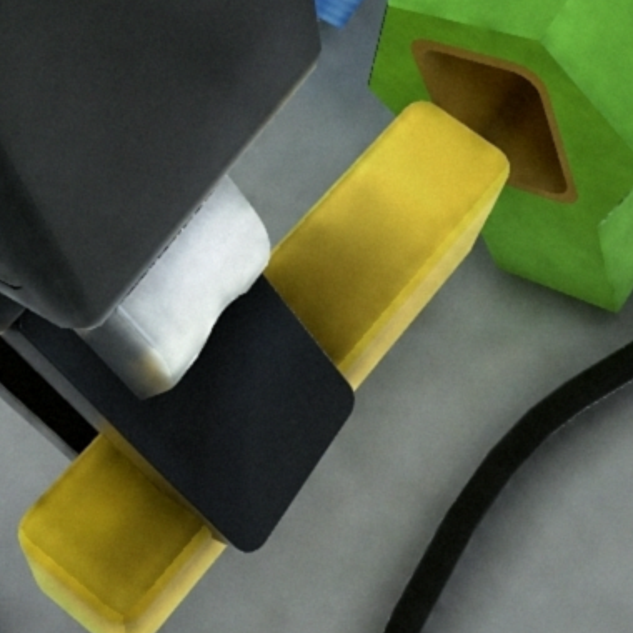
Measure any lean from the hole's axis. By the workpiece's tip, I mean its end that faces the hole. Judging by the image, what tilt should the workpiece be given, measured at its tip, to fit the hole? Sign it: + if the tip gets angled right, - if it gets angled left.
-5°

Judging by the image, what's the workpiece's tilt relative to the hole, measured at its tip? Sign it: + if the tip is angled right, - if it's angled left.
5°

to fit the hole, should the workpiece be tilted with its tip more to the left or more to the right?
left

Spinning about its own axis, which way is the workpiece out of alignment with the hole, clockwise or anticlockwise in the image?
It's out clockwise.

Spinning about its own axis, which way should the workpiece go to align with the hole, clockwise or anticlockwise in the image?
It should go anticlockwise.

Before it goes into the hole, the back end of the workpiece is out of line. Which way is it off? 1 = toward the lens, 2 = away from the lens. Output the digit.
1

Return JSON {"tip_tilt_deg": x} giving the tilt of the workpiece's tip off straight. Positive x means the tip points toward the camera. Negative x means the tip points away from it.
{"tip_tilt_deg": -11}

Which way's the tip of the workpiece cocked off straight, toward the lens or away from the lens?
Away

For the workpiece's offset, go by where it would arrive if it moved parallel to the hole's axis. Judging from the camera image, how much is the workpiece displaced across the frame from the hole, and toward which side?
1.5 mm toward the left

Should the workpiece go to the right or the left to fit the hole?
It should go to the right.

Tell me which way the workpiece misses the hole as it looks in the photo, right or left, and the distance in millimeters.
Left, 1.5 millimeters
